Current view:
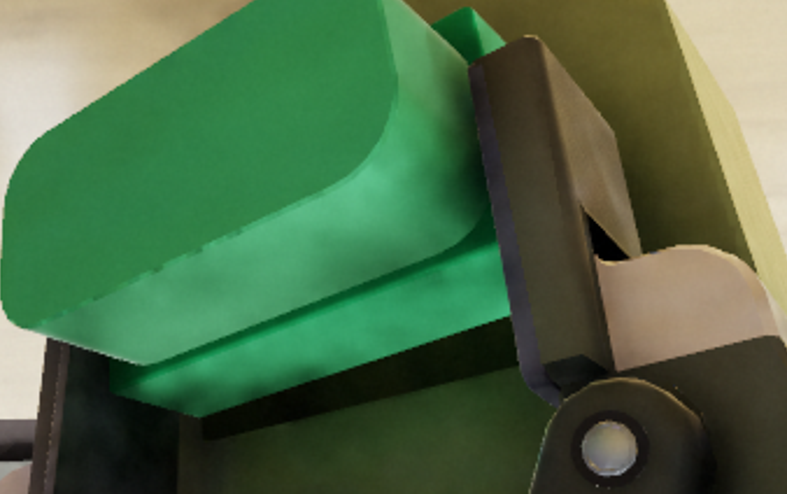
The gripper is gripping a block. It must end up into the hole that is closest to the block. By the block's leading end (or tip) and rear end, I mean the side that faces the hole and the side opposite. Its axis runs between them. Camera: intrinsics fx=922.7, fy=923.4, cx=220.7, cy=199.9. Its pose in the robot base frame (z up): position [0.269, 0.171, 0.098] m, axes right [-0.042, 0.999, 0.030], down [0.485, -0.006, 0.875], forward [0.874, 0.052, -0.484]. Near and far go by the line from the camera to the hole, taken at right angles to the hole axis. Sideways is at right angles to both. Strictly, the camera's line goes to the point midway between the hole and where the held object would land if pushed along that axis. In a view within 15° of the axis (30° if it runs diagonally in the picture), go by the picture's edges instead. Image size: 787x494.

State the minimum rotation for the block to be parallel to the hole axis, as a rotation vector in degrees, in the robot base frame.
[0, 0, -1]
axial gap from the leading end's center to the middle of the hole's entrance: 4 mm
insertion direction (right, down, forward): [0.64, 0.36, 0.68]
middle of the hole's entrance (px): (369, 288)
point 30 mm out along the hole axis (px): (239, 216)
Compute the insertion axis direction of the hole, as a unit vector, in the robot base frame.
[0.74, 0.67, 0.00]
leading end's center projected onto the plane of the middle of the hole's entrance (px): (370, 266)
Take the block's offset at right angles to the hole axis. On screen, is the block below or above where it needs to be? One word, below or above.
above
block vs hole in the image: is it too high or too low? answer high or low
high
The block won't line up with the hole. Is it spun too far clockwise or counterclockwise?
It's spun 2° too far counterclockwise.
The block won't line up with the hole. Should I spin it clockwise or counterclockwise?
Spin it 2° clockwise.
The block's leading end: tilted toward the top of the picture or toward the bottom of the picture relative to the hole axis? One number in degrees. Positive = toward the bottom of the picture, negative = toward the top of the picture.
-1
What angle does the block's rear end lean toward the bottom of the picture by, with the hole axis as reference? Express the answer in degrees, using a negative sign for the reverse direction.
+1
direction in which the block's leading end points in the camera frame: [0.65, 0.34, 0.68]
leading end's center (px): (354, 257)
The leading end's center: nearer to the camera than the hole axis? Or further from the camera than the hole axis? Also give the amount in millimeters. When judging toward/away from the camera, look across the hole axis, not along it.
2 mm further
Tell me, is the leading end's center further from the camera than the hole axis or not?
yes
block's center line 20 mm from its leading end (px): (267, 210)
